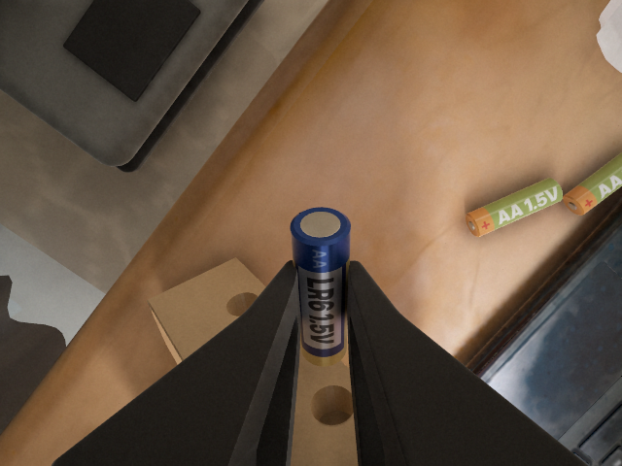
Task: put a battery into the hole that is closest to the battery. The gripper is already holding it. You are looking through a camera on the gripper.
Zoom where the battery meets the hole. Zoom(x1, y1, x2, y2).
zoom(120, 126, 460, 466)
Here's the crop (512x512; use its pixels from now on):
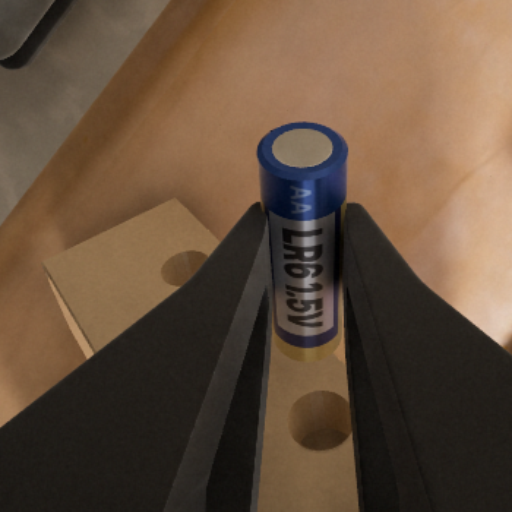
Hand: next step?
Tilt the battery's rear end 4 degrees left and 7 degrees away from the camera, pivoting on its leading end. Move the battery 2.9 mm towards the camera. Then slide it straight in.
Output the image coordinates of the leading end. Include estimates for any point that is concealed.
(307, 334)
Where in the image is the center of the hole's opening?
(320, 419)
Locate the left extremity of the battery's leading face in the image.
(272, 338)
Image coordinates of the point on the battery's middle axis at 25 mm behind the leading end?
(305, 254)
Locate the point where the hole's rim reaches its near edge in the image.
(325, 450)
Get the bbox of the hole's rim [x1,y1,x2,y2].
[287, 390, 354, 450]
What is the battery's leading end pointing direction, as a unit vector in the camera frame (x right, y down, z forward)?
[0.04, 0.76, 0.65]
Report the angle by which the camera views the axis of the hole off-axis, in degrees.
34
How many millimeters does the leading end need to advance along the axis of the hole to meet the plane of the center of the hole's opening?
24.9 mm
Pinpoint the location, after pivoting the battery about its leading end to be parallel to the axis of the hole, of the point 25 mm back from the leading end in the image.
(293, 243)
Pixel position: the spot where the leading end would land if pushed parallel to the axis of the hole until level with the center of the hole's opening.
(318, 408)
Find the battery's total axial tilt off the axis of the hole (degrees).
8
